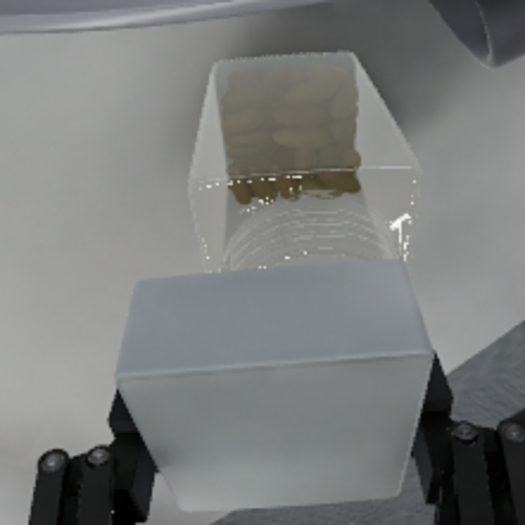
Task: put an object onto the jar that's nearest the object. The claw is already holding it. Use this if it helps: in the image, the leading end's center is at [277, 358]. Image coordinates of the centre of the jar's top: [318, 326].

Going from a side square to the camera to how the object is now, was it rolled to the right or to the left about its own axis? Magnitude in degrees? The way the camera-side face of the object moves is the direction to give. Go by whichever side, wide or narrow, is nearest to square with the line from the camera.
2° left
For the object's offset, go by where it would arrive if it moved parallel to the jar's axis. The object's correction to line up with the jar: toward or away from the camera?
Toward
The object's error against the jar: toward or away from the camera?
Away
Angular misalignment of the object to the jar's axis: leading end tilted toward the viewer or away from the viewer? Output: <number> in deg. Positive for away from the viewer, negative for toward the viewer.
0
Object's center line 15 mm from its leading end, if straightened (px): [280, 409]
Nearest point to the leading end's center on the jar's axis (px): [320, 336]
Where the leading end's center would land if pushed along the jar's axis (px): [277, 348]
